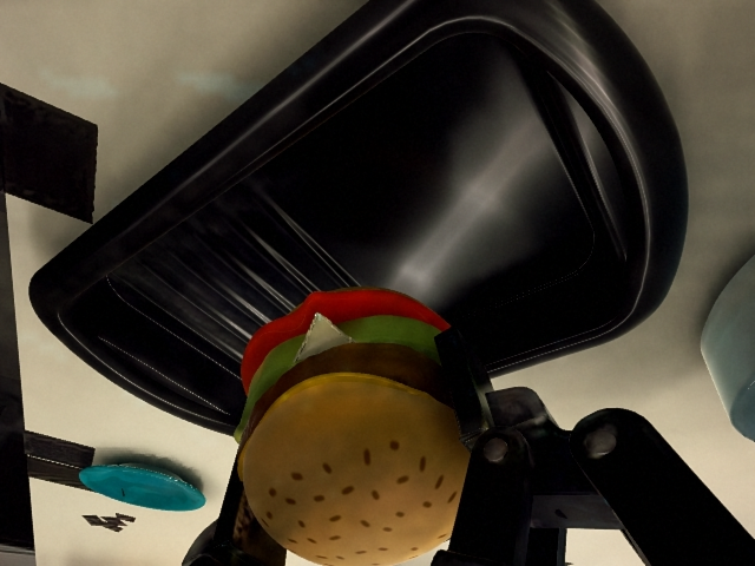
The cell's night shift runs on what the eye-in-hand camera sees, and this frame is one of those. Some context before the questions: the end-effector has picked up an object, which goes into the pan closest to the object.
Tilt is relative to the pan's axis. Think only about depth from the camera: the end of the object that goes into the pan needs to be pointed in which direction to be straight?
Toward the camera
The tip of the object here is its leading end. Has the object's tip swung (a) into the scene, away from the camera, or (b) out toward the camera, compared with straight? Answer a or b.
a
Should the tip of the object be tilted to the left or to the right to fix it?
The tip should be tilted to the right.
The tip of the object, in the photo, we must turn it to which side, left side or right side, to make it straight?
right
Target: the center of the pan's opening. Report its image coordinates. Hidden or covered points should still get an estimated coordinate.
[323, 317]
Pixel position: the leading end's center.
[362, 363]
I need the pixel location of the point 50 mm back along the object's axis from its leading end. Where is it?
[367, 491]
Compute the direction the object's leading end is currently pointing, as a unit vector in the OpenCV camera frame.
[-0.05, -0.54, 0.84]
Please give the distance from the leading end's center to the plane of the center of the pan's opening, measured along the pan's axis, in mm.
20.6 mm
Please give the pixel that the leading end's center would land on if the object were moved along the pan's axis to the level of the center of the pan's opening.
[367, 321]
